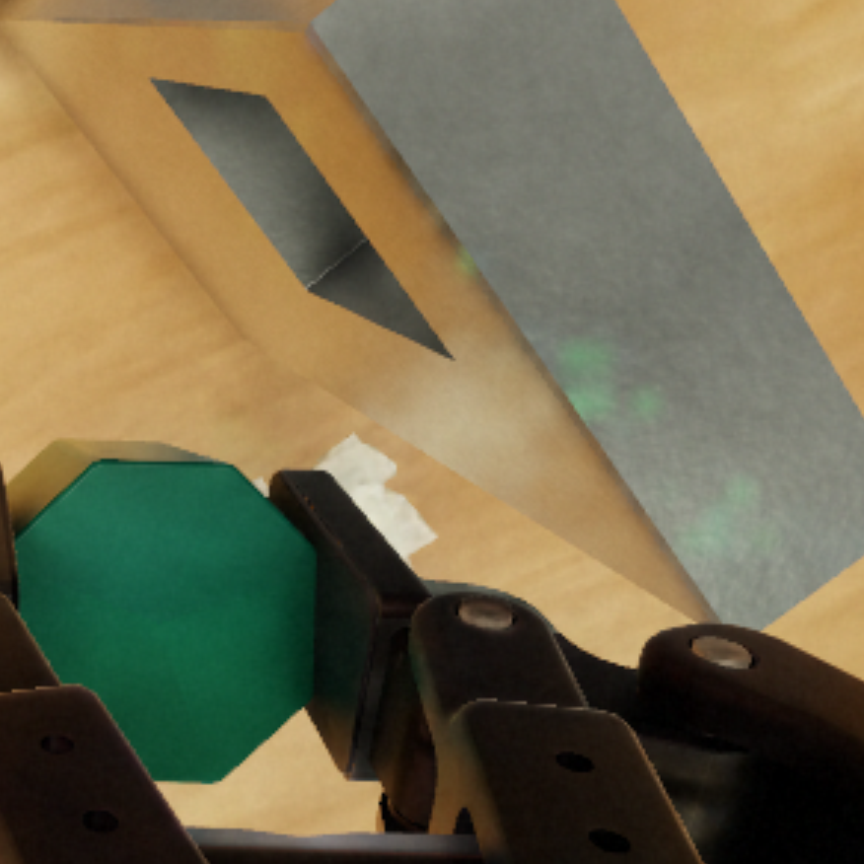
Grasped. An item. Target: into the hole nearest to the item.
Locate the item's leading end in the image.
(236, 494)

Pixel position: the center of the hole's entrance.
(289, 208)

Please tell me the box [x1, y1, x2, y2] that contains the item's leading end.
[156, 433, 338, 570]

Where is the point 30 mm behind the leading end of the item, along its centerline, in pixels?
(66, 654)

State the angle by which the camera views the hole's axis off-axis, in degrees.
77°

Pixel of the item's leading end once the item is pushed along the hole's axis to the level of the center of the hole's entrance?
(424, 344)

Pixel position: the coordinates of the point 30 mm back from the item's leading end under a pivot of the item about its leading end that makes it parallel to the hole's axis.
(55, 639)

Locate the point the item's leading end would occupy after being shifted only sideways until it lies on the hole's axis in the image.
(113, 354)

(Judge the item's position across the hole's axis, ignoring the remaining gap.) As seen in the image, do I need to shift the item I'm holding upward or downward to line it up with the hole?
upward

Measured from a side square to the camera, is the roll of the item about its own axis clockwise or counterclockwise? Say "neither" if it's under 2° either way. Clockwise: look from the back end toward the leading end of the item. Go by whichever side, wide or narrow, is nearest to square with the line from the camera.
clockwise

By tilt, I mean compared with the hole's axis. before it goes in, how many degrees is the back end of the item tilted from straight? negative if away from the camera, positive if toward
+3°

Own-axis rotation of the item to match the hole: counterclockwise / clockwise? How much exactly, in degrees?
clockwise, 16°

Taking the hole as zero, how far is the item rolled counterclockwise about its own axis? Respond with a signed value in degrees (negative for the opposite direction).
16
